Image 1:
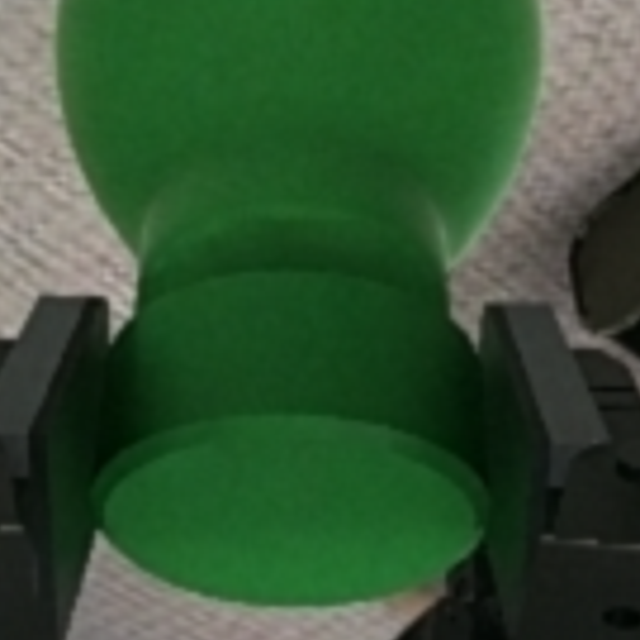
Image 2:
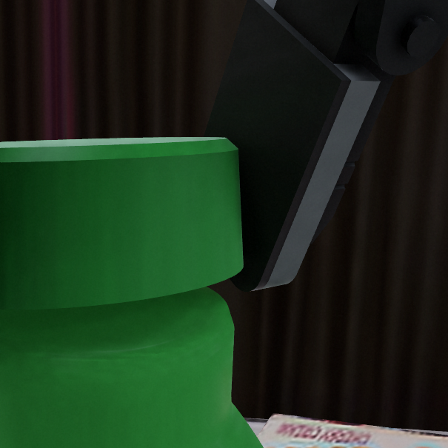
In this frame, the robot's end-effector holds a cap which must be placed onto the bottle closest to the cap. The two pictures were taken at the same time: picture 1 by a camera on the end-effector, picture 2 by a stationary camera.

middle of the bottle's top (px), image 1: x=291, y=335
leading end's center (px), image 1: x=293, y=384
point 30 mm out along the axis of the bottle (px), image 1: x=285, y=566
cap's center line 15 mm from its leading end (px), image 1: x=290, y=509
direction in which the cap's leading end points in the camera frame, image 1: [0.02, -0.71, 0.71]
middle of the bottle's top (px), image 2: x=104, y=309
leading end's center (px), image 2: x=91, y=273
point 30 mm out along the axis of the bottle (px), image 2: x=107, y=80
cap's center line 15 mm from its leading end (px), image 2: x=83, y=161
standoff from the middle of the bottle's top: 4 mm
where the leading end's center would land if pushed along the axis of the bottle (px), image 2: x=91, y=301
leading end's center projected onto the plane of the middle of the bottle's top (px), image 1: x=294, y=356
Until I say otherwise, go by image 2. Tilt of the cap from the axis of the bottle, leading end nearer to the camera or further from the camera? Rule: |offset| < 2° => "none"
nearer
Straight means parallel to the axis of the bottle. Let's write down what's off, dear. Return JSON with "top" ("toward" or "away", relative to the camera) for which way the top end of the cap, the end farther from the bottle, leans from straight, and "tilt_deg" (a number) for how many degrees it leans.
{"top": "away", "tilt_deg": 9}
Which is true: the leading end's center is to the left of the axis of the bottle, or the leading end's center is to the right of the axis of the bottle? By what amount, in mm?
left, 2 mm
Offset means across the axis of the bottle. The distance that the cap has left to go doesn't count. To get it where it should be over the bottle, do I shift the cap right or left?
right
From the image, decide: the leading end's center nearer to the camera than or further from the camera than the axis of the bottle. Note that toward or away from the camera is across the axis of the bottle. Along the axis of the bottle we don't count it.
further
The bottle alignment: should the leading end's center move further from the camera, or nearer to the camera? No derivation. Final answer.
nearer
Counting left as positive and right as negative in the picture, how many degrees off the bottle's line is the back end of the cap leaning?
4°
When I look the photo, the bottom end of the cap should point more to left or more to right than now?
left
